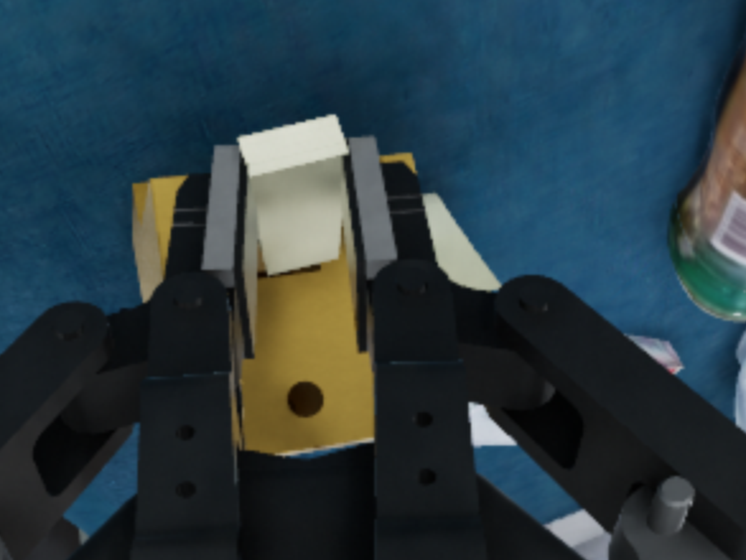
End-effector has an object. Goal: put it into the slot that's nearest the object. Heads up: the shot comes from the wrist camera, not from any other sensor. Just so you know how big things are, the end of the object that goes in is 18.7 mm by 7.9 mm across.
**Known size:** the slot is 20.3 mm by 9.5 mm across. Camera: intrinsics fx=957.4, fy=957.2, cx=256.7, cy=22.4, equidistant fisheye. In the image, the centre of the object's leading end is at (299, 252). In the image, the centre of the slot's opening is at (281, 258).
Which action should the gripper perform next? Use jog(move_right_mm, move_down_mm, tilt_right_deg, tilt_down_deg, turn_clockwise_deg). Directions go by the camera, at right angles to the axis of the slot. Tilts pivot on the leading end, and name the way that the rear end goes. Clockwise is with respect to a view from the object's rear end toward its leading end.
jog(-3.8, 0.2, 13, 0, 4)

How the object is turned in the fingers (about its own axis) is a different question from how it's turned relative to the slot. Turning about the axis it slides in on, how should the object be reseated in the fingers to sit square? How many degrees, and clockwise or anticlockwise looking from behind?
11 degrees clockwise

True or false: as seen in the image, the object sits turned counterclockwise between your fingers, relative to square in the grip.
True
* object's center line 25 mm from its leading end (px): (297, 224)
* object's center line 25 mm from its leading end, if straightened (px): (321, 225)
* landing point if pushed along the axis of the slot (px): (295, 257)
